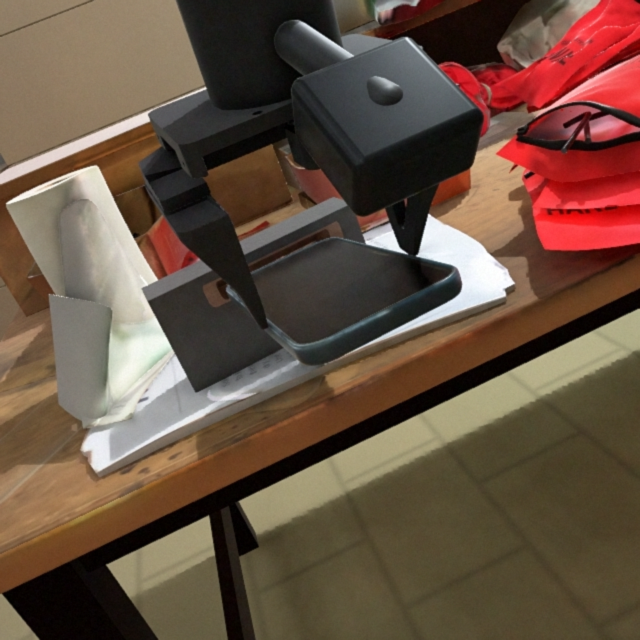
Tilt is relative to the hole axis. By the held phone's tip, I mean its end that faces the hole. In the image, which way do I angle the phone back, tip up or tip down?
Tip up
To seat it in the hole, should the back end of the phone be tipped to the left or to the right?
right
